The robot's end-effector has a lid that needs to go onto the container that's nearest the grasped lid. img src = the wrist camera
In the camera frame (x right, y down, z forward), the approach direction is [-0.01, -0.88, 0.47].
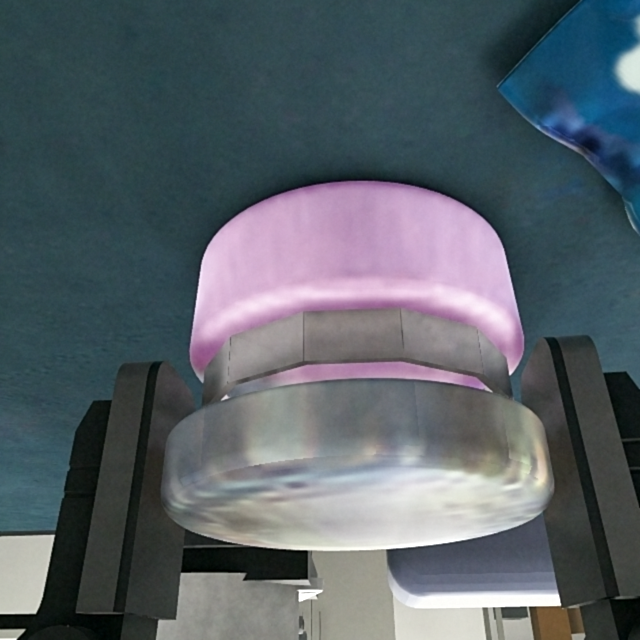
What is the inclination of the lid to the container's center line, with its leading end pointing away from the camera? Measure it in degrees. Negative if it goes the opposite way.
+1
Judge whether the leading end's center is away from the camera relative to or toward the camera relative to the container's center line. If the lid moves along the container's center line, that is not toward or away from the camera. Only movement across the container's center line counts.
Toward
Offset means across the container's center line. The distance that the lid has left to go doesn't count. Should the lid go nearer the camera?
No
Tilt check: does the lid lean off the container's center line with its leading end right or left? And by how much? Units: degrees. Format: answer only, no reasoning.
Left, 1°
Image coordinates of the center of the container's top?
(355, 420)
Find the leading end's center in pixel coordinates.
(354, 452)
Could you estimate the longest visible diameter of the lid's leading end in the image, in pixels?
378 px
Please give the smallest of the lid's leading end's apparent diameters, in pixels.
120 px
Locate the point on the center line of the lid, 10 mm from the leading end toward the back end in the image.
(357, 514)
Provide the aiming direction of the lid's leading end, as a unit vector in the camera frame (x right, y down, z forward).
[-0.02, -0.87, 0.49]
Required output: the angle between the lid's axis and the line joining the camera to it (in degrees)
73°
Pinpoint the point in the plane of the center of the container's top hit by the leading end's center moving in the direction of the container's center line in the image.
(352, 409)
